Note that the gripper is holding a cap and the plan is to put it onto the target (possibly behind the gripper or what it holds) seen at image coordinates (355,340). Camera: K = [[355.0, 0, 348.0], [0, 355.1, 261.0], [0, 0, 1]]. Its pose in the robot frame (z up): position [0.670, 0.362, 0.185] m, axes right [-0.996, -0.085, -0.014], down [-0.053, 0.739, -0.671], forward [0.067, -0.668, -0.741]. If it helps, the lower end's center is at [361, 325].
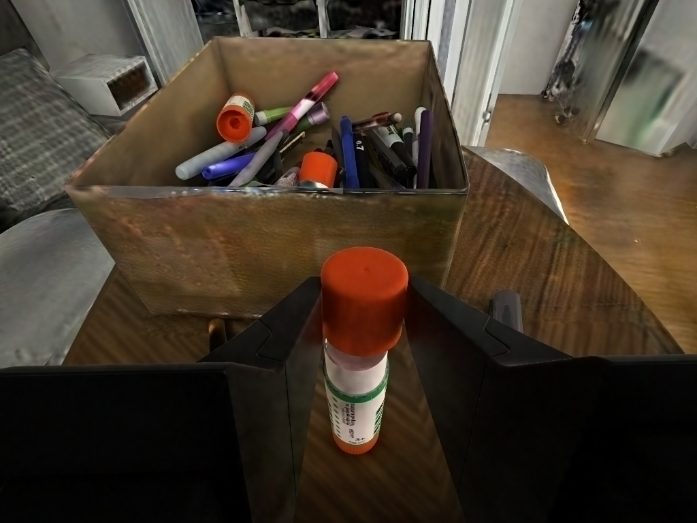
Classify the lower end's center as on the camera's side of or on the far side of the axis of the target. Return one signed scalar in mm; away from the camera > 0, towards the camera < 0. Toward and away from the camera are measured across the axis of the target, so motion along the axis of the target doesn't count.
0

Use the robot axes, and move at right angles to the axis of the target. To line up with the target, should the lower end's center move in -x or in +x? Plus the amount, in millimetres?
+x, 2 mm

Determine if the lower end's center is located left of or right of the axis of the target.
Right

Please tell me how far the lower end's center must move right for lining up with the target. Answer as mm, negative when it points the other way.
-2

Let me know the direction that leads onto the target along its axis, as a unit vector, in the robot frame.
[0.00, 0.00, -1.00]

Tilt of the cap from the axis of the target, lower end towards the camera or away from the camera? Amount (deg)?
Towards, 12°

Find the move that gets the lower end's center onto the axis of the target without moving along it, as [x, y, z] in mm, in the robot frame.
[2.0, -0.3, 0.0]

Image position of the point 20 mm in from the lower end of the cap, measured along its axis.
[364, 277]

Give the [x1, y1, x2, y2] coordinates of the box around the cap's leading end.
[322, 299, 401, 357]

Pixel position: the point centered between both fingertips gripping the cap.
[361, 292]

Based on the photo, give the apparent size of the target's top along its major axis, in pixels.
66 px

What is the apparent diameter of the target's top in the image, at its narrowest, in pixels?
58 px

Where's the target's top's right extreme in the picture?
[389, 340]

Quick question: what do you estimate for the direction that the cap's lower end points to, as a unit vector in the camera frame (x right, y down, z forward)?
[-0.01, 0.81, 0.59]

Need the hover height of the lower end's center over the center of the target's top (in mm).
10 mm

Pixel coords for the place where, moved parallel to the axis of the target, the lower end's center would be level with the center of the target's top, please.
[361, 341]

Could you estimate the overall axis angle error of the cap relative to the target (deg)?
12°
